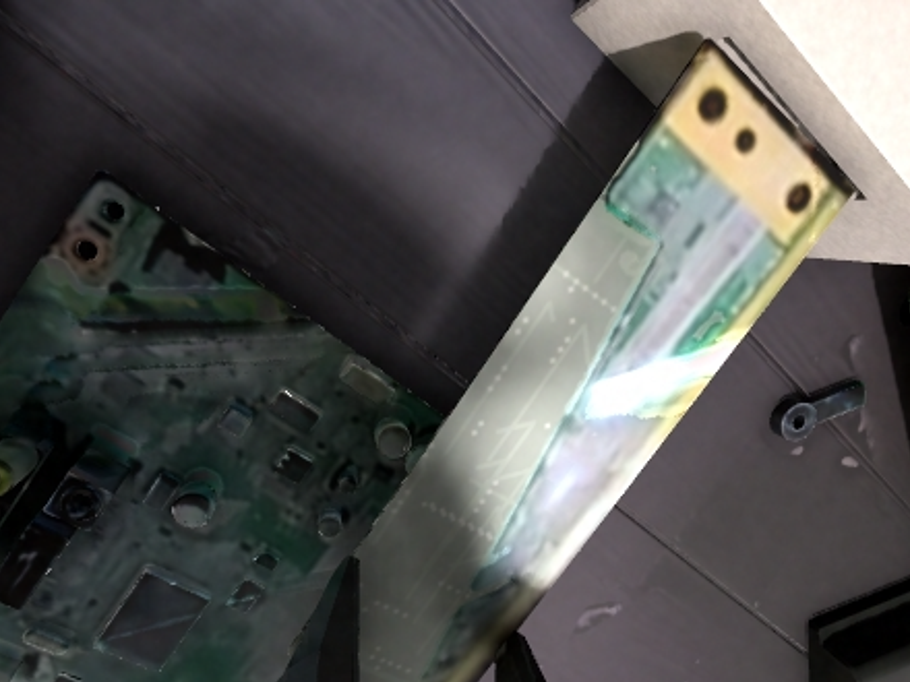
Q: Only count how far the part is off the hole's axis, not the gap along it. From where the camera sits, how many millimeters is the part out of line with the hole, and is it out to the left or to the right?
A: 2.5 mm, to the left

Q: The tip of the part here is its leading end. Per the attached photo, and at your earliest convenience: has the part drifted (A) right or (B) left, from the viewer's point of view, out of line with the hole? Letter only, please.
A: B

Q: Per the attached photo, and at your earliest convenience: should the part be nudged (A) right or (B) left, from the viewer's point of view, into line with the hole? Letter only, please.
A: A

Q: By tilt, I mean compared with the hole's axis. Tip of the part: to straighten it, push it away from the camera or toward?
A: Away

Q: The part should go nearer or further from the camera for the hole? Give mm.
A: Further, 4.1 mm.

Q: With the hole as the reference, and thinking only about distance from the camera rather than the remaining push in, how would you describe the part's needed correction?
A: Further from the camera

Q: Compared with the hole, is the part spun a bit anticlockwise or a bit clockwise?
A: anticlockwise
